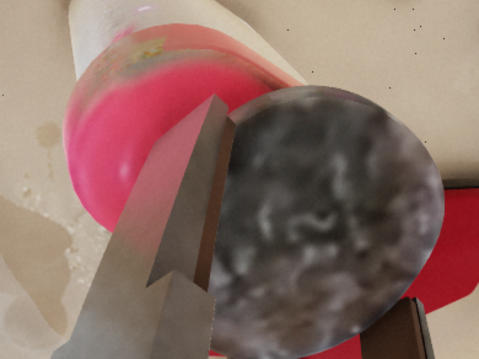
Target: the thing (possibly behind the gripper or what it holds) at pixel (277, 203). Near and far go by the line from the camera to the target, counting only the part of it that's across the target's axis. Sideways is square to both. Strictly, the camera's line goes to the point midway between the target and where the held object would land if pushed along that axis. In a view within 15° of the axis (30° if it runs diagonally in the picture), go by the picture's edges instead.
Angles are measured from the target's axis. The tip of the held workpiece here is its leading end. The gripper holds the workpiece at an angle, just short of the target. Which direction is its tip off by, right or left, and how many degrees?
Right, 2 degrees

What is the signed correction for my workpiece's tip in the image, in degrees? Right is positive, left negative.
-2°

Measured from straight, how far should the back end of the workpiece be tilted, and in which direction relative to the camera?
15°, away from the camera

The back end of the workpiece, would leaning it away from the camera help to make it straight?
Yes
